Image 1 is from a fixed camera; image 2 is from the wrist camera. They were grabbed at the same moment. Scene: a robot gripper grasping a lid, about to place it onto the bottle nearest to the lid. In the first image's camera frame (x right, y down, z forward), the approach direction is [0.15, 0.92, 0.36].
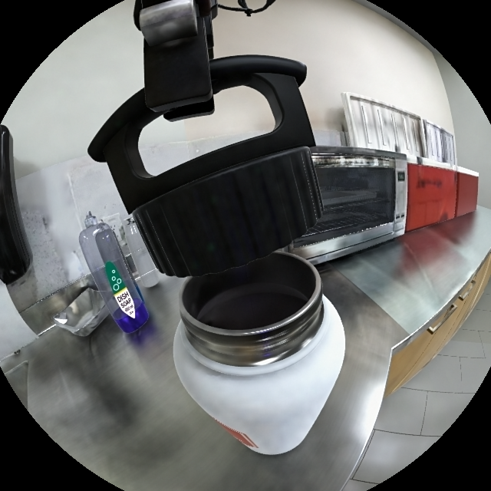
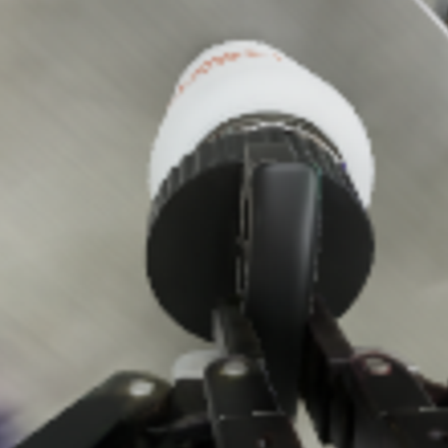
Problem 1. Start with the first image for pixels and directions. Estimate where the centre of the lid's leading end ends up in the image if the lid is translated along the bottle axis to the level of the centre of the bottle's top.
[243, 272]
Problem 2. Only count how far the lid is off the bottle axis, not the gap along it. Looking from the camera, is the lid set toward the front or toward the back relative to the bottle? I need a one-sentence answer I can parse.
It is set toward the back.
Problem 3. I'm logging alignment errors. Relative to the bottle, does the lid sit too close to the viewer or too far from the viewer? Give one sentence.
It sits too far from the viewer.
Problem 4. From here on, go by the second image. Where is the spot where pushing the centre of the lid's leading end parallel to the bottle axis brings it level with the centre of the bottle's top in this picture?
[248, 210]
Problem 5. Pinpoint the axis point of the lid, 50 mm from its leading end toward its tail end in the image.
[269, 321]
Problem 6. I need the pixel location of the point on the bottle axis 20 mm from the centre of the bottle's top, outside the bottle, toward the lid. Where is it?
[270, 225]
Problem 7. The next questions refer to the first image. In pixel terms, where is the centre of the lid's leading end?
[235, 225]
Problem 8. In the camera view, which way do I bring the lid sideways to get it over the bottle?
To the right
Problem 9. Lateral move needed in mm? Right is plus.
0.9 mm
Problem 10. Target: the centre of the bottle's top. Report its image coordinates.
[247, 279]
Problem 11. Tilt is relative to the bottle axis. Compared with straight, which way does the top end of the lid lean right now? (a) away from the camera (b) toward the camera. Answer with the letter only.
b
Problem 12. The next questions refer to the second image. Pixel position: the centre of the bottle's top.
[265, 208]
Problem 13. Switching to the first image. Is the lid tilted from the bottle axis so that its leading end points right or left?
Right
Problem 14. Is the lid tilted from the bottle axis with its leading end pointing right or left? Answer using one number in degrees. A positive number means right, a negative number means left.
10
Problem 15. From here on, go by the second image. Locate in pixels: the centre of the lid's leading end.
[252, 229]
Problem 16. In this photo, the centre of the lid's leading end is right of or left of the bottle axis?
Left
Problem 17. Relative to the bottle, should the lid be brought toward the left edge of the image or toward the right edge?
It should be brought toward the right edge.
